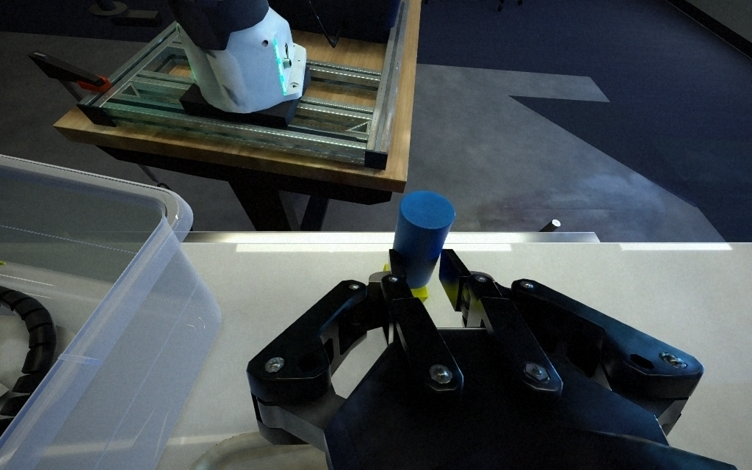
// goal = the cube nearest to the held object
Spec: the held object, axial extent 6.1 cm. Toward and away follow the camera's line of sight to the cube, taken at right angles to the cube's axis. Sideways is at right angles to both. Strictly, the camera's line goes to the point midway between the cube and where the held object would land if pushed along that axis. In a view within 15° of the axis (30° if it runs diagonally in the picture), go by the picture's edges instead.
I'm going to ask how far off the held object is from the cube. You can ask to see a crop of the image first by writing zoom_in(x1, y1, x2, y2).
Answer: zoom_in(350, 180, 500, 330)
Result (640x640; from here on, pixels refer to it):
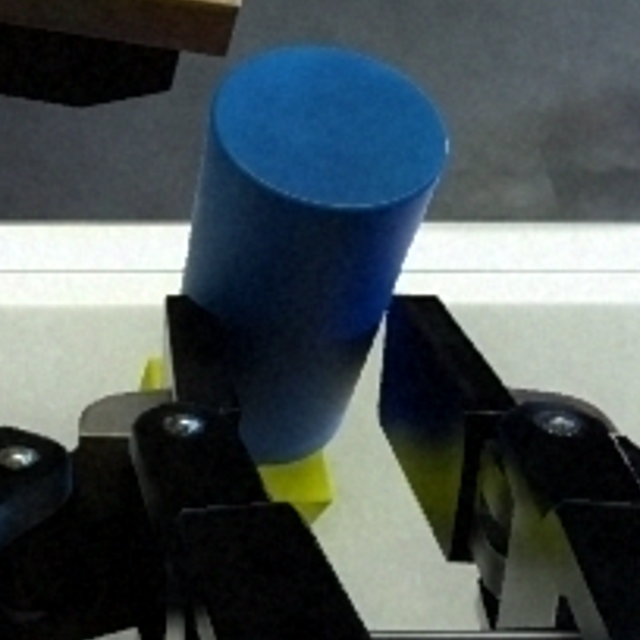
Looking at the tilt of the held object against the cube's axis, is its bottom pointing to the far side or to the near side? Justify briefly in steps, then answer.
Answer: If it were straight, the held object would be seen about 26° from end-on
It's seen about 35° from end-on
Its tail end leans 35 - 26 = 9° to the far side, so its bottom points to the near side
So: Near side
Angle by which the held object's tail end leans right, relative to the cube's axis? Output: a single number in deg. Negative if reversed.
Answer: -6
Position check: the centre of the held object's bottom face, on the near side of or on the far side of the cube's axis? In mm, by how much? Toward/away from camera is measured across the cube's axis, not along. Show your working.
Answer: Bottom at (256, 387), cube at (239, 427)
Gap along the axis ≈ 6.1 mm
Pushed straight on, it lands at (248, 401)
Its miss has a component of 27.1 px to the far side
Scale that way ≈ 5.35 px/mm
Offset = 27.1 / 5.35 = 5.1 mm
So: Far side, 5.1 mm
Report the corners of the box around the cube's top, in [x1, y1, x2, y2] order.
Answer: [146, 345, 337, 516]
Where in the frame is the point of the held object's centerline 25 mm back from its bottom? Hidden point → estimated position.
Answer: (283, 295)
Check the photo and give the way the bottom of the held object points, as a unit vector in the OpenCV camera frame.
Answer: [-0.07, 0.65, 0.76]
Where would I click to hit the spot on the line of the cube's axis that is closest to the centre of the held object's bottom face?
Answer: (246, 413)
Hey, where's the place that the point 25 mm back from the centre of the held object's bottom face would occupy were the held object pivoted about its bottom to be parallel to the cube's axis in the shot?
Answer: (291, 321)
